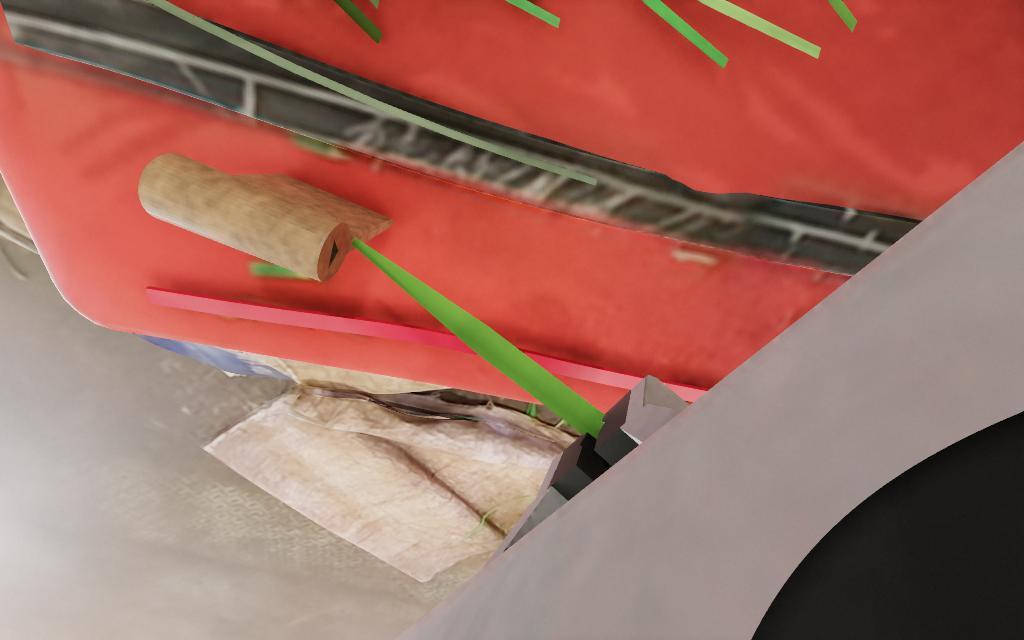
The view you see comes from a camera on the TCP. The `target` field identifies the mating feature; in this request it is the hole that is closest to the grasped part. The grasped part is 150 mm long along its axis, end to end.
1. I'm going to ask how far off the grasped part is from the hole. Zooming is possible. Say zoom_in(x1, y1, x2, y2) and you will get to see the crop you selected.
zoom_in(250, 130, 440, 320)
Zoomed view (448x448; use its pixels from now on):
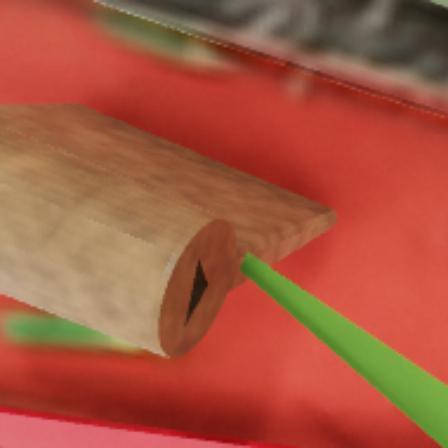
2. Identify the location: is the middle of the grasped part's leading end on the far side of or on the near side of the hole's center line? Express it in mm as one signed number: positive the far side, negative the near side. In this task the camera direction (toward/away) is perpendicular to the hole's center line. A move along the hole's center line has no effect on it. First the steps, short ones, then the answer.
Leading end at [244, 260], hole at [199, 289]
Gap along the axis ≈ 3.5 mm
Pushed straight in, it lands at [210, 246]
Its miss has a component of 6.0 px to the near side
Scale that way ≈ 4.03 px/mm
Offset = 6.0 / 4.03 = 1.5 mm
Answer: -1.5
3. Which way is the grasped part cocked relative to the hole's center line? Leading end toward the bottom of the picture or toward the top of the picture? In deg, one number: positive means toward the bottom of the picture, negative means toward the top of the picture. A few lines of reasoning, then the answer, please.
Leading end at [244, 260]
20 mm back along its center line: [405, 382]
If it were straight, that would be at [435, 338]
The difference has a component of 52.2 px toward the bottom of the picture
At about 9.88 px/mm, that's 52.2 / 9.88 = 5.3 mm
Its rear end leans asin(5.3 / 20) = 15° that way, so its leading end points toward the top of the picture
Answer: -15
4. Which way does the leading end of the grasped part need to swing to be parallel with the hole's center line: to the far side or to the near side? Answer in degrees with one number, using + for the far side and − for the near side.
-7
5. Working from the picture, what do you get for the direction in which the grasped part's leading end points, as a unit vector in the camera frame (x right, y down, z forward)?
[-0.80, -0.61, -0.01]
